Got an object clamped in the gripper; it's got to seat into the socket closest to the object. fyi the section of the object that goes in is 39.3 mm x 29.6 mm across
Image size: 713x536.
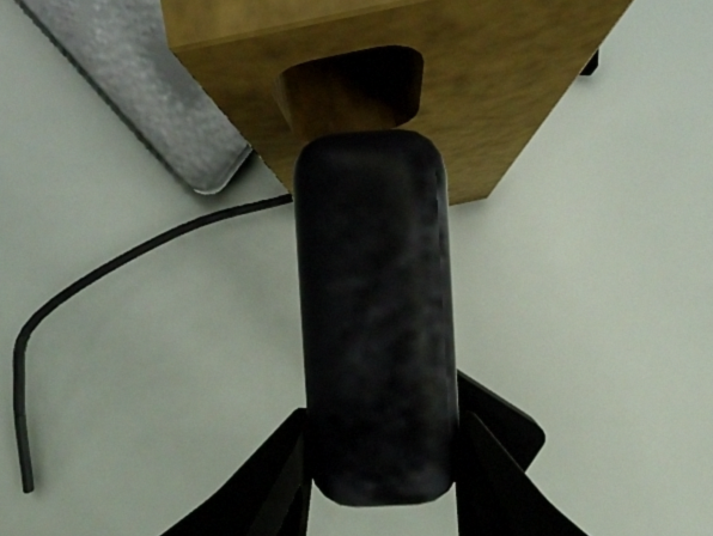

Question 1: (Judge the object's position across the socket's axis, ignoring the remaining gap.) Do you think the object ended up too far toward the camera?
Yes
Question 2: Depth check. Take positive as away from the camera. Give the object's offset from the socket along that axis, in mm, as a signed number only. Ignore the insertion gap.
-1.6
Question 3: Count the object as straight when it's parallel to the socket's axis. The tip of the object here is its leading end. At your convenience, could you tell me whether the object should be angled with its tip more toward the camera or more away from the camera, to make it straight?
Away
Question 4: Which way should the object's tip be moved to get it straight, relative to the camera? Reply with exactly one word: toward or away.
away
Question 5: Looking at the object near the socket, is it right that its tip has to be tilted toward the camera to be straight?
No
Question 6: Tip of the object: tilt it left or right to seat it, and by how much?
Left by 9°
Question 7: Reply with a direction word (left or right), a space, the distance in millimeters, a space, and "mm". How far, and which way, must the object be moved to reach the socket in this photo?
left 1.8 mm
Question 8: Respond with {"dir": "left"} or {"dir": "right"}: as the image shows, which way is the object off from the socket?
{"dir": "right"}
